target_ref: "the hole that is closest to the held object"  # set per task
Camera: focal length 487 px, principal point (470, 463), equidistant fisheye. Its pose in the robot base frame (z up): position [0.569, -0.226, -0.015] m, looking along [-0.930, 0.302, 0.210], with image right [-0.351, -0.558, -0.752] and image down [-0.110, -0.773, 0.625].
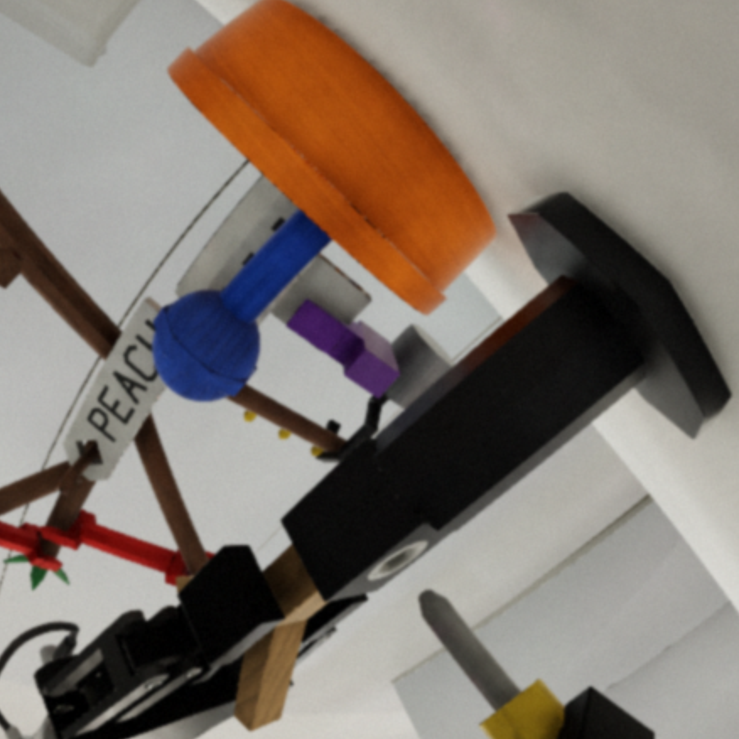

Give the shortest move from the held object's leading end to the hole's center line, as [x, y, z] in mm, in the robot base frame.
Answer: [4.3, 0.0, -1.2]
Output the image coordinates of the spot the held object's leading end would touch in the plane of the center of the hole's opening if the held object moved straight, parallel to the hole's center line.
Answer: (403, 562)
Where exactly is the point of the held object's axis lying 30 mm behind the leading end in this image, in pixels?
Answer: (514, 708)
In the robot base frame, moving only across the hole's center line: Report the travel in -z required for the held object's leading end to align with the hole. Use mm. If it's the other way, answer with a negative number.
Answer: 1.2
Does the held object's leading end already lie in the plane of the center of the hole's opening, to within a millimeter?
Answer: no
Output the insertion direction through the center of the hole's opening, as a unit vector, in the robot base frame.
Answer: [0.00, 1.00, 0.00]
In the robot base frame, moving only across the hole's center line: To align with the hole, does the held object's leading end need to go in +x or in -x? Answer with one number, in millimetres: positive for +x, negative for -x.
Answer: 4.3
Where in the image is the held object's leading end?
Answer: (423, 593)
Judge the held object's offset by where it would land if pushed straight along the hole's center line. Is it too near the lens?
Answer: No
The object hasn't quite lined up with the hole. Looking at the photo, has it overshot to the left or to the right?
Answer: It has overshot to the right.
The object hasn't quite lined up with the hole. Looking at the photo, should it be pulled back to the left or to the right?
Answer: It should be pulled back to the left.
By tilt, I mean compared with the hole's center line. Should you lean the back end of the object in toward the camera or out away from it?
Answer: away
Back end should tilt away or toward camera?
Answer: away
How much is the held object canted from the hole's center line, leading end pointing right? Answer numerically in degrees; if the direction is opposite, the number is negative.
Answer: -4
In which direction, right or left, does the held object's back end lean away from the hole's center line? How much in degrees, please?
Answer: right, 4 degrees
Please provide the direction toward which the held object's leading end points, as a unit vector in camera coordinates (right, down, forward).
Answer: [-0.61, -0.68, 0.42]
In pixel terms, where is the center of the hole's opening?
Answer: (398, 560)
